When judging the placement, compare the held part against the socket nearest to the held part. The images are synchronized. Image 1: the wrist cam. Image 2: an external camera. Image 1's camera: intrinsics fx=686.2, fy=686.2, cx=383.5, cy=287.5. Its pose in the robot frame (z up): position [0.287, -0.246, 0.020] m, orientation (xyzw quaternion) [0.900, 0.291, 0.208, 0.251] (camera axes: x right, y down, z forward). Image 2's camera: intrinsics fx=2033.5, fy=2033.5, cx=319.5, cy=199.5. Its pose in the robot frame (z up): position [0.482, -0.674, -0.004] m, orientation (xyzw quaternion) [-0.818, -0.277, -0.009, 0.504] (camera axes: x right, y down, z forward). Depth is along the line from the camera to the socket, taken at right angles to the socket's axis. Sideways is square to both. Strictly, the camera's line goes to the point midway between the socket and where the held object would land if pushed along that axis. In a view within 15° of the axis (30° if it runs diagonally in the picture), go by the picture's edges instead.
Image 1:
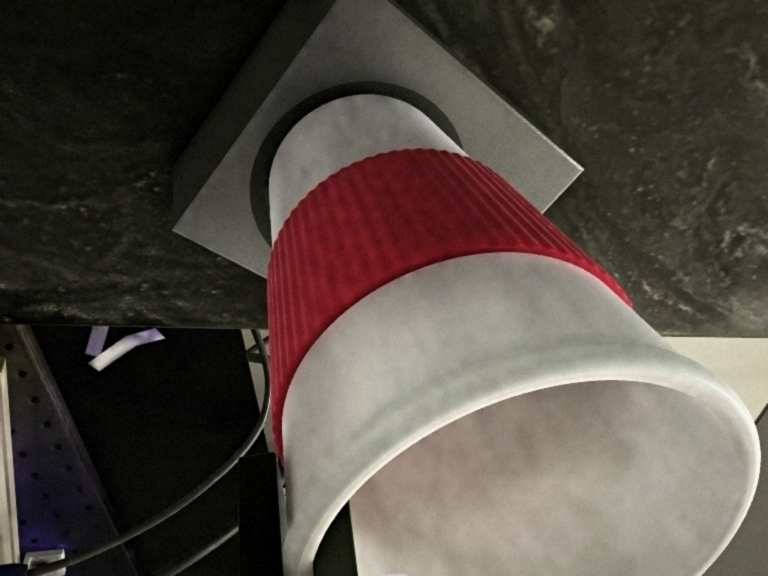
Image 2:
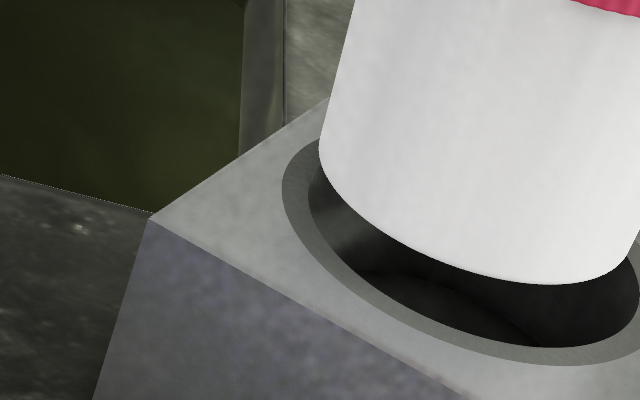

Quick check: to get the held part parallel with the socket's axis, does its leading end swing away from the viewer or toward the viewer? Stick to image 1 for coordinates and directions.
toward
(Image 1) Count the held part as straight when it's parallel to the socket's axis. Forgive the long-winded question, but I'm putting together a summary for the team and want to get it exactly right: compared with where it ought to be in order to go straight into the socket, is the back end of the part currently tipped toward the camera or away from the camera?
Toward
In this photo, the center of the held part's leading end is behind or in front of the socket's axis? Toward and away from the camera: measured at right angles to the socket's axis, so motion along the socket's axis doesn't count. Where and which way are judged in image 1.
in front
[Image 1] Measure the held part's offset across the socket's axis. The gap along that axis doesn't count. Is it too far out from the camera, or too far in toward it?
Too far in toward the camera, 6.0 mm.
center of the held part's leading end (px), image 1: (361, 184)
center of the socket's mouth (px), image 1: (361, 189)
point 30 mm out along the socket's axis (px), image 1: (378, 229)
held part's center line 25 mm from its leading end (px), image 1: (375, 215)
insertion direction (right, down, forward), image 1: [-0.23, -0.57, 0.79]
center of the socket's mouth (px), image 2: (475, 238)
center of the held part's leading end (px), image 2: (473, 194)
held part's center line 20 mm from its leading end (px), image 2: (504, 112)
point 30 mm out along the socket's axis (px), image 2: (524, 117)
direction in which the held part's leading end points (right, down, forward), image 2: [-0.28, 0.84, 0.47]
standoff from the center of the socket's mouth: 6.8 mm
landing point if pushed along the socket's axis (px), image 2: (462, 221)
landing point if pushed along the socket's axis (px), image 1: (357, 176)
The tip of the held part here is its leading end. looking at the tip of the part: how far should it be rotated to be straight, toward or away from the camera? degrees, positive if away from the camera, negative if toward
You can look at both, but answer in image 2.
+2°
